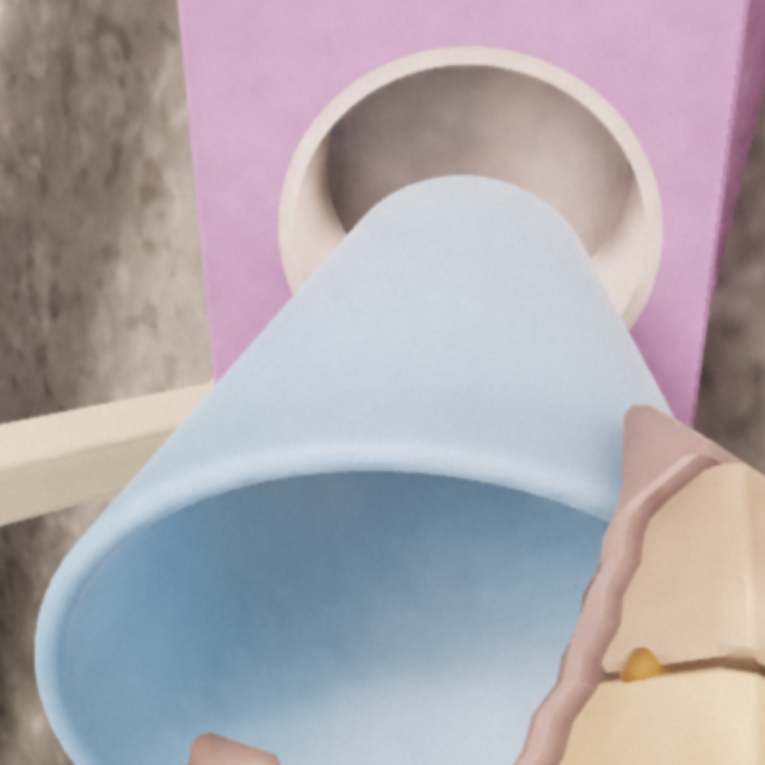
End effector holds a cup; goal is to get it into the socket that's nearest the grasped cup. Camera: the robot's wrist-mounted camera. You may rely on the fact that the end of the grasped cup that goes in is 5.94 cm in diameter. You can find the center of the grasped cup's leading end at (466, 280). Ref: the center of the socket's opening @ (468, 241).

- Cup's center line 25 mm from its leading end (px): (454, 367)
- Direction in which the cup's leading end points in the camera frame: [0.10, -0.61, 0.78]
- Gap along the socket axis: 5 mm
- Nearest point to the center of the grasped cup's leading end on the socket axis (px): (466, 252)
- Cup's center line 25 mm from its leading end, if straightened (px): (459, 345)
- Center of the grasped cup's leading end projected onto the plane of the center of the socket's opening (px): (467, 268)
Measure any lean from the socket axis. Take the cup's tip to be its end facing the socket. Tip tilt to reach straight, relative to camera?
9° away from the camera.
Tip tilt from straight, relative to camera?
9° toward the camera.
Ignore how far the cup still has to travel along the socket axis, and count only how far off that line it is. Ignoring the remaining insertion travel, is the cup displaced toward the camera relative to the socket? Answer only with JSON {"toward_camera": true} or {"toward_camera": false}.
{"toward_camera": false}
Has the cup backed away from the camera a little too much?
Yes
